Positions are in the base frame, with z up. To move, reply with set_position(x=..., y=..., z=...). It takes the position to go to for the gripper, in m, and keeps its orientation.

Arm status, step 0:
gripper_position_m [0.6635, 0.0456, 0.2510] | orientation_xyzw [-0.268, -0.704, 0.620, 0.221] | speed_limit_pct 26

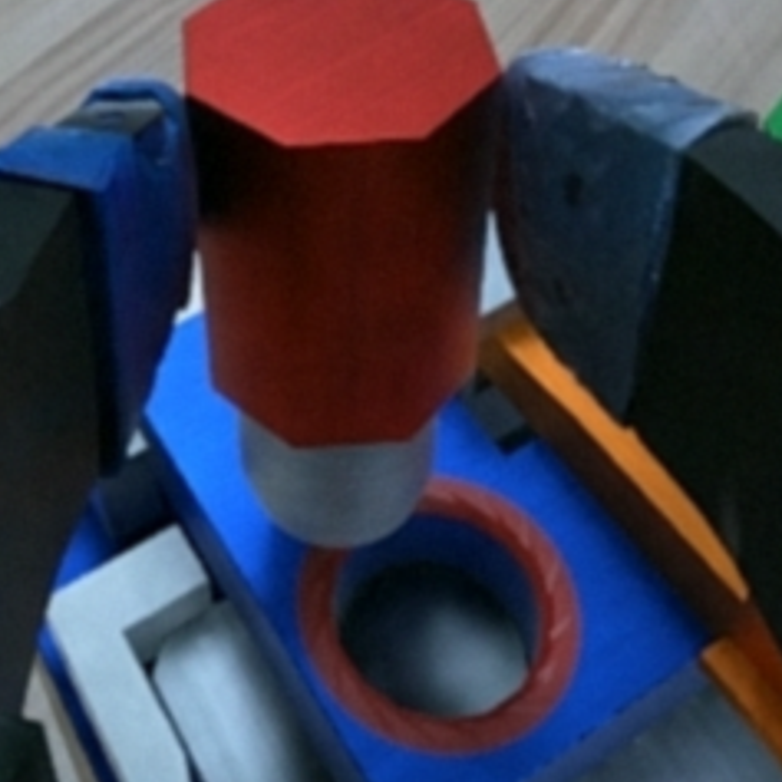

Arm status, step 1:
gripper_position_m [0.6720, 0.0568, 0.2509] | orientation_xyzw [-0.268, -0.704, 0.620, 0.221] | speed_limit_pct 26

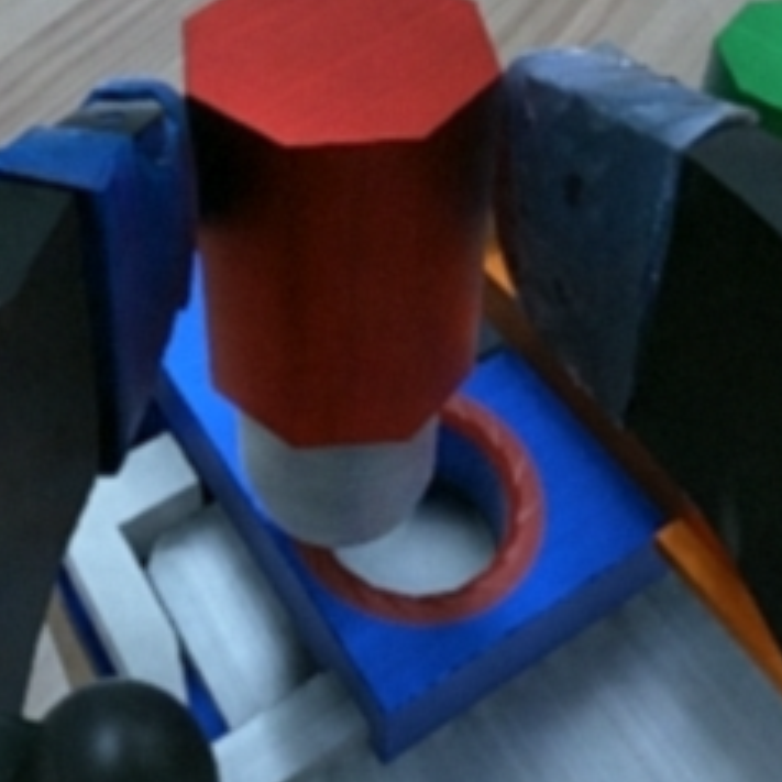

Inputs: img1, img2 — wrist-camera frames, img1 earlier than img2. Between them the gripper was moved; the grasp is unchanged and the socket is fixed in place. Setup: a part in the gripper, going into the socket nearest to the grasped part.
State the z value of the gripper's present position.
0.2509
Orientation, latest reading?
[-0.268, -0.704, 0.620, 0.221]
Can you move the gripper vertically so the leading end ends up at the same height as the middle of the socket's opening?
set_position(x=0.6720, y=0.0568, z=0.2412)
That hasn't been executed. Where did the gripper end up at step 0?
[0.6635, 0.0456, 0.2510]
